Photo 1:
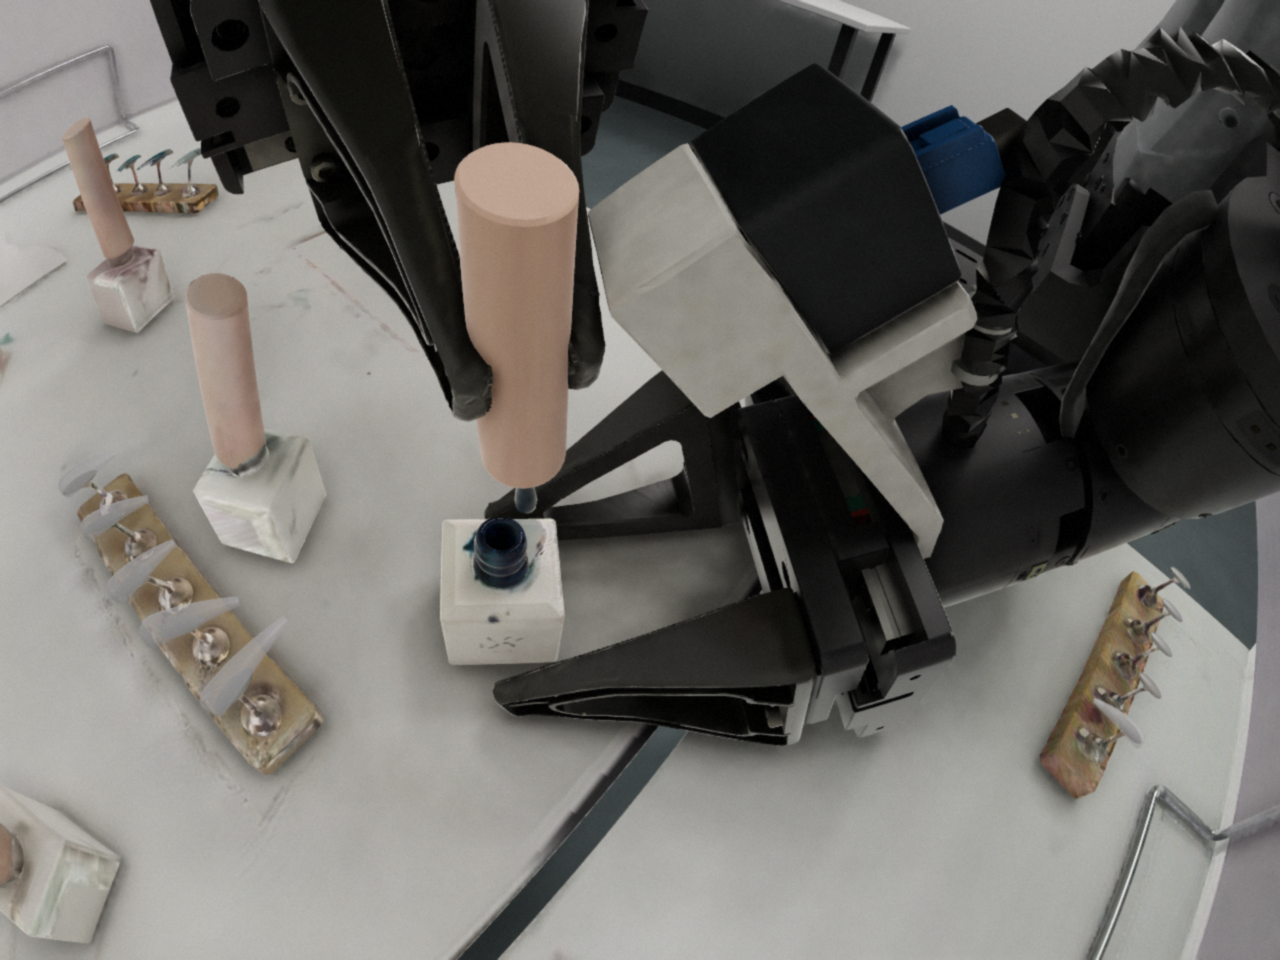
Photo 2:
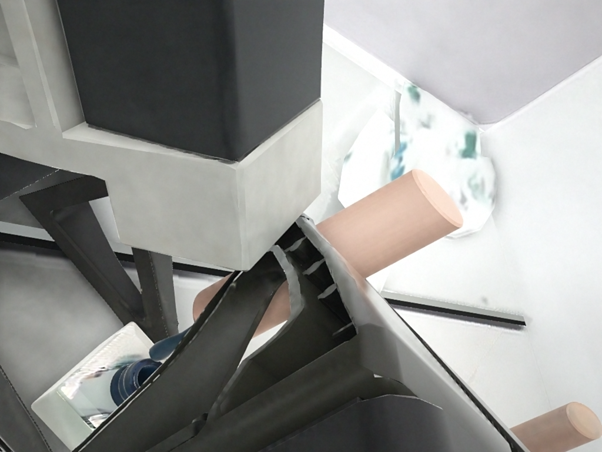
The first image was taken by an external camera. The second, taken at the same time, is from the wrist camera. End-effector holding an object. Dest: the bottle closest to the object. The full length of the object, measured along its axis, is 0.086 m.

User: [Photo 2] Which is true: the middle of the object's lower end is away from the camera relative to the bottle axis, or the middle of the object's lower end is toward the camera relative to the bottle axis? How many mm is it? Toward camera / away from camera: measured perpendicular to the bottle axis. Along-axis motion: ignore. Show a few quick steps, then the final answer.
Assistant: Photo 2: leading end at (153, 354), bottle at (151, 378)
Photo 1: leading end at (526, 506), bottle at (500, 534)
Let g be the gap along the axis, d the offset away from photo 2's camera, and s the offset downward in photo 2
s ≈ -5.2 mm
In photo 2 it looks 2.8 mm out along the axis: 0.45 g + 0.89 d + 0.03 s = 2.8
In photo 1 it looks 6.2 mm out along the axis: 0.56 g - 0.81 d + 0.2 s = 6.2
Solving: g = 10.2 mm, d = -1.9 mm
Answer: Toward, 1.9 mm
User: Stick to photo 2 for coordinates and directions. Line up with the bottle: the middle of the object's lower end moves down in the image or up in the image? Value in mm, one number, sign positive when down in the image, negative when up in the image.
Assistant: 5.2
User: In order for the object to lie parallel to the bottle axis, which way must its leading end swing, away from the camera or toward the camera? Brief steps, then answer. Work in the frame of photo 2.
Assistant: Leading end at (153, 354)
50 mm back along its center line: (296, 275)
If it were straight, that would be at (262, 290)
The difference has a component of 41.0 px away from the camera
At about 3.63 px/mm, that's 41.0 / 3.63 = 11.3 mm
Its back end leans asin(11.3 / 50) = 13° that way, so its leading end points toward the camera
Answer: Away
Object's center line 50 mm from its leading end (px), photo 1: (520, 369)
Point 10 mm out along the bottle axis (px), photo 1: (501, 508)
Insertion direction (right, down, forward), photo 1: [-0.18, 0.63, 0.76]
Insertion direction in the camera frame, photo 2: [-0.61, 0.41, 0.67]
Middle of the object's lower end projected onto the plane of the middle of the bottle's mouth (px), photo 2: (137, 364)
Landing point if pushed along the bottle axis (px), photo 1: (524, 533)
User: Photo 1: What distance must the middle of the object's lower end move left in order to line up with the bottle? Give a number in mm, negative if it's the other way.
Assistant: 5.5
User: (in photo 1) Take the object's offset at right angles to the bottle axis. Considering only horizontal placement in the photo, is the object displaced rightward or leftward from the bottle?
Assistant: It's displaced rightward.
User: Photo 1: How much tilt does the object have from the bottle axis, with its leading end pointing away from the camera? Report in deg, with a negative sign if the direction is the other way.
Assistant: 13
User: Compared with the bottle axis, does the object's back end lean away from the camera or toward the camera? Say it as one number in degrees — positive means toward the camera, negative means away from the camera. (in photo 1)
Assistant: 13
